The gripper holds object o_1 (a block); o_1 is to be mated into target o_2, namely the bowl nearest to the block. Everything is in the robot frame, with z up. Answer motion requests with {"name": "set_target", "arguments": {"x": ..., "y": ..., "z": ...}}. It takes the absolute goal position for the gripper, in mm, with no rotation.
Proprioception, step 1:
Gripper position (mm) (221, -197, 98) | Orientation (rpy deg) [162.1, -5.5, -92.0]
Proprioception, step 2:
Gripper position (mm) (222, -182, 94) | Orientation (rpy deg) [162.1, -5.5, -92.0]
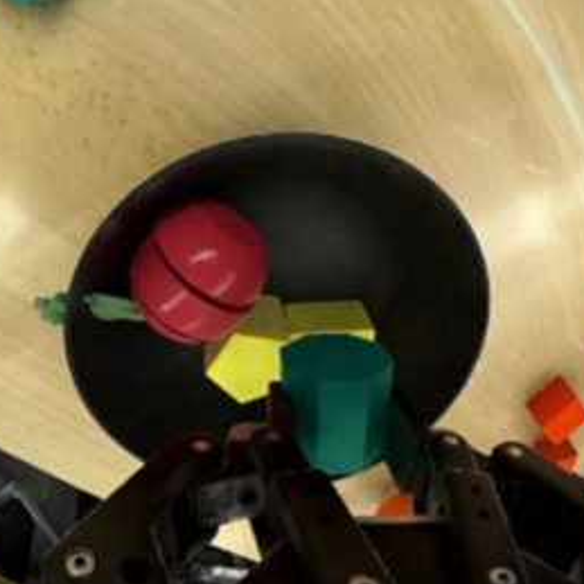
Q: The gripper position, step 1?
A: (221, -197, 98)
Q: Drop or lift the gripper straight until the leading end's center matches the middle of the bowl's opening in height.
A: {"name": "set_target", "arguments": {"x": 222, "y": -182, "z": 89}}
